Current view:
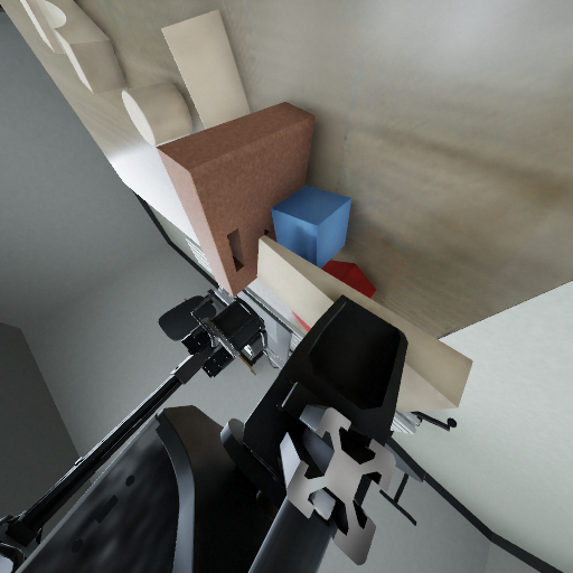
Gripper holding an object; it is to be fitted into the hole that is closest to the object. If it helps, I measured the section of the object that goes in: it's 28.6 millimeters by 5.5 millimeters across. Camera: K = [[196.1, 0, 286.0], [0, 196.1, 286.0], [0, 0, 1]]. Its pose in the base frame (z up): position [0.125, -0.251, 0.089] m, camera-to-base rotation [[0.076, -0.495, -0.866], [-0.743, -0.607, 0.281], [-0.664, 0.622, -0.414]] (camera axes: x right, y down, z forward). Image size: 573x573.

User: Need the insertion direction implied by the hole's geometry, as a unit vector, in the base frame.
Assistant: [0.00, 1.00, 0.00]
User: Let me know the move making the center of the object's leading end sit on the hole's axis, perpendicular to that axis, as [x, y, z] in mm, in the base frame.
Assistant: [-0.9, 0.0, 5.5]
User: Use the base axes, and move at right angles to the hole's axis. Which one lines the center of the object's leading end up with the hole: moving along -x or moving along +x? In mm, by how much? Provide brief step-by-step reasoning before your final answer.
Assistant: Move toward the bottom of the picture ≈ 5.3 mm, along [-0.43, 0.00, 0.90]
Move to the far side ≈ -1.5 mm, along [-0.90, 0.00, -0.43]
x: 5.3 × -0.43 + -1.5 × -0.9 = -0.9 mm
Final answer: 0.9 mm -x
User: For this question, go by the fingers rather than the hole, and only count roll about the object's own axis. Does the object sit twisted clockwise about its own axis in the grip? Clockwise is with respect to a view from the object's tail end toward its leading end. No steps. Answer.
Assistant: yes
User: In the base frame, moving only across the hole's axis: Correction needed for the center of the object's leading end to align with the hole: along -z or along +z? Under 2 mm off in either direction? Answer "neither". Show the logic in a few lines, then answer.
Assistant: Move toward the bottom of the picture ≈ 5.3 mm, along [-0.43, 0.00, 0.90]
Move to the far side ≈ -1.5 mm, along [-0.90, 0.00, -0.43]
z: 5.3 × 0.9 + -1.5 × -0.43 = 5.4 mm
Final answer: +z
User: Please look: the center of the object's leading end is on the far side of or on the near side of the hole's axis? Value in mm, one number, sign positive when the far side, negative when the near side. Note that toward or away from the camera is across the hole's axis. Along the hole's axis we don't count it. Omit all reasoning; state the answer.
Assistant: 1.5
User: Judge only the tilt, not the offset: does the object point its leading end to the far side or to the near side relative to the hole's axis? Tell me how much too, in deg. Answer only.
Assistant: 1° to the near side
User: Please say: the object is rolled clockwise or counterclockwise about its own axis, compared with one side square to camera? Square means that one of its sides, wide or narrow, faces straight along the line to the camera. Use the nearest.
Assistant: clockwise
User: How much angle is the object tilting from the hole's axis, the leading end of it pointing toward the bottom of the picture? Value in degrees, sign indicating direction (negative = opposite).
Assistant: 1
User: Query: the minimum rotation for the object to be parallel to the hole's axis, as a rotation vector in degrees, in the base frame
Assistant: [-1, 0, 0]
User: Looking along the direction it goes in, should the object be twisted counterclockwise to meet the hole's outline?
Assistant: Yes.
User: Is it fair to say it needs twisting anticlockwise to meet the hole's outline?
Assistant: Yes
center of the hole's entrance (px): (237, 252)
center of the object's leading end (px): (260, 257)
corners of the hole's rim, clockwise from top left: (226, 235), (238, 228), (245, 265), (236, 272)
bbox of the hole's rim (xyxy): [226, 228, 245, 272]
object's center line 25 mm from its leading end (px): (297, 287)
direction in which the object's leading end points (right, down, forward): [-0.76, -0.60, 0.27]
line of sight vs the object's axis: 63°
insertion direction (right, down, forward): [-0.74, -0.61, 0.28]
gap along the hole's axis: 11.3 mm
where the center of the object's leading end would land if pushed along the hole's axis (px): (244, 245)
